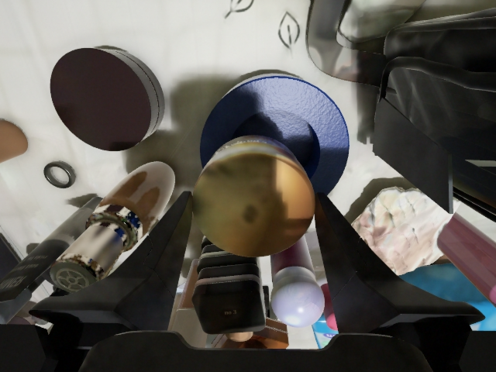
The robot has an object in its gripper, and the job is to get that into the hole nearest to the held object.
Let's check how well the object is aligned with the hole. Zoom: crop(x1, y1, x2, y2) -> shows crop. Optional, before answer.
crop(150, 60, 380, 290)
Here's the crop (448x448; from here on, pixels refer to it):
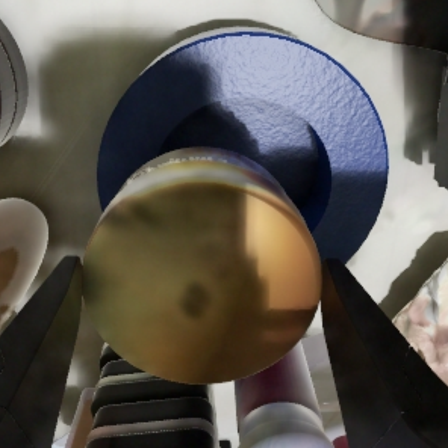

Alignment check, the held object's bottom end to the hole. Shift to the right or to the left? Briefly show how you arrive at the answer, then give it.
Leading end at (201, 238), hole at (240, 189)
Gap along the axis ≈ 24.8 mm
Pushed straight in, it lands at (202, 211)
Its miss has a component of 40.1 px to the left
Scale that way ≈ 2.47 px/mm
Offset = 40.1 / 2.47 = 16.2 mm
So: Right

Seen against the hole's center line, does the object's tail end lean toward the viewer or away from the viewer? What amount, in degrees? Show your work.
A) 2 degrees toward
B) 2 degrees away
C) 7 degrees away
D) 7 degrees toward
If it were straight, the object would be seen about 26° from end-on
It's seen about 24° from end-on
Its tail end leans 26 - 24 = 2° toward the viewer, so its leading end points away from the viewer
So: A

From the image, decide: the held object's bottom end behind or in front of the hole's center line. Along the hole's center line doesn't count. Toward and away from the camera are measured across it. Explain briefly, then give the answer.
Leading end at (201, 238), hole at (240, 189)
Gap along the axis ≈ 24.8 mm
Pushed straight in, it lands at (202, 211)
Its miss has a component of 19.4 px away from the viewer
Scale that way ≈ 2.29 px/mm
Offset = 19.4 / 2.29 = 8.5 mm
So: Behind

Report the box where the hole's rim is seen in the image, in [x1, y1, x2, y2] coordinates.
[151, 97, 331, 266]

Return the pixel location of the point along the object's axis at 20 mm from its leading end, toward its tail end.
(201, 263)

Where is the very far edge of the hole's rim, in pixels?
(244, 266)

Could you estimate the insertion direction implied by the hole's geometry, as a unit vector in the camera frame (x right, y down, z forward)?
[0.03, -0.46, 0.89]

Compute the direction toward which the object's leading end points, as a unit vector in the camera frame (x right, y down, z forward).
[0.02, -0.43, 0.90]
